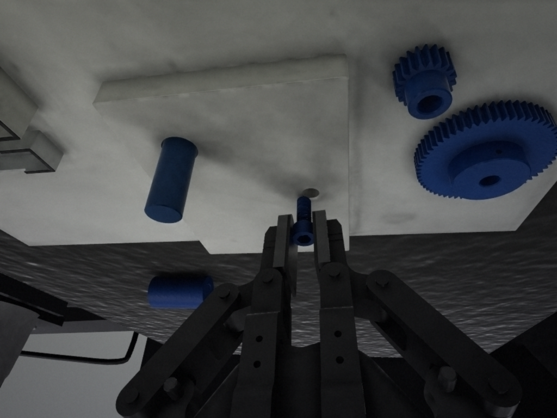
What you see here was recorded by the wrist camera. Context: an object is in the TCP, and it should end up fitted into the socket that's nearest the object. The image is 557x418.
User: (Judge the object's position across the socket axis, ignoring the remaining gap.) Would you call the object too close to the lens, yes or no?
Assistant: No
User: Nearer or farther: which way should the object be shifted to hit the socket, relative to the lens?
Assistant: Nearer
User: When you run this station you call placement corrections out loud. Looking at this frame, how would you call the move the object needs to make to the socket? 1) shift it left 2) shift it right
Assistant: 2
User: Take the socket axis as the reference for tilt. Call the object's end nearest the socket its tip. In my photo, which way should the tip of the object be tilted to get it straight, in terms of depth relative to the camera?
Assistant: Toward the camera
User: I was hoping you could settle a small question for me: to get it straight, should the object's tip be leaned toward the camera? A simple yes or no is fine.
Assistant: Yes
